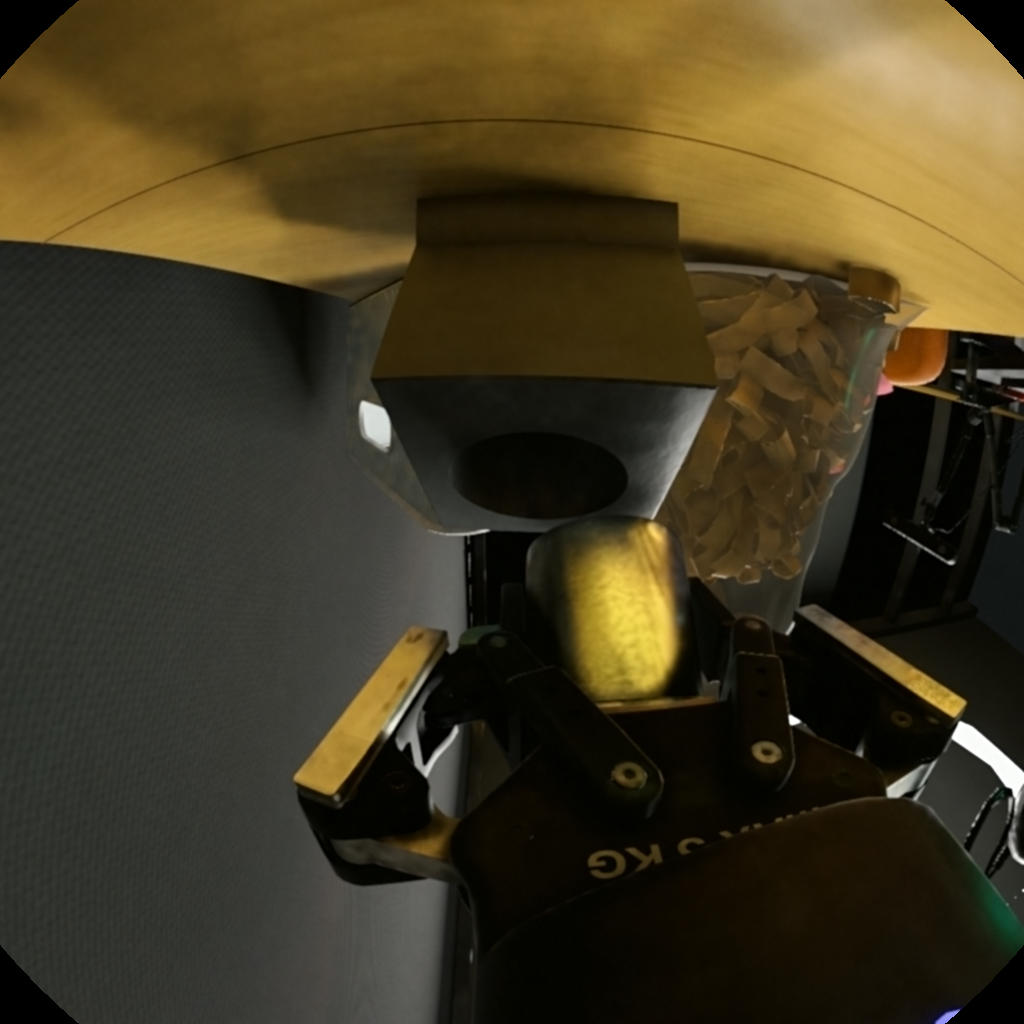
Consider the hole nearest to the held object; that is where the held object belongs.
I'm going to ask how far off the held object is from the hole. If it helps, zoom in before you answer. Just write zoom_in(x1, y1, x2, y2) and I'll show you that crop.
zoom_in(340, 280, 800, 740)
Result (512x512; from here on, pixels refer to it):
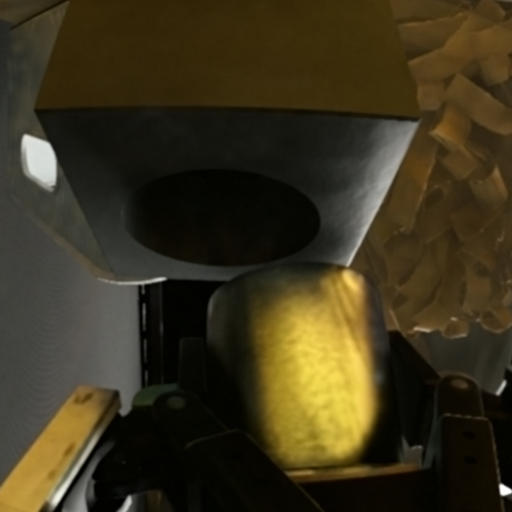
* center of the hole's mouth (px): [220, 226]
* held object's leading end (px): [294, 299]
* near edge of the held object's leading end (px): [300, 258]
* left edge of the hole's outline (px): [122, 226]
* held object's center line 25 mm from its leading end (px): [299, 372]
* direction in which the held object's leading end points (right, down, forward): [0.01, -0.88, 0.48]
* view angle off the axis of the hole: 62.2°
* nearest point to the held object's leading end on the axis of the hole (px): [218, 269]
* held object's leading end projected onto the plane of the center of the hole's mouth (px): [293, 260]
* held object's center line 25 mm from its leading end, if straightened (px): [294, 373]

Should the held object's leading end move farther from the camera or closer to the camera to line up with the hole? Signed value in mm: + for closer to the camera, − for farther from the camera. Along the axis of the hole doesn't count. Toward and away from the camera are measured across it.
24

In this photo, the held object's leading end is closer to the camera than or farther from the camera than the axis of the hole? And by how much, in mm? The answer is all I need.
24 mm farther

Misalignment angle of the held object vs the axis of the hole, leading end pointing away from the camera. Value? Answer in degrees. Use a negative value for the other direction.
4.1

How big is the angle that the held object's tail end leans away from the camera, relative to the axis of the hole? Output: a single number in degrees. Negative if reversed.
-4.1
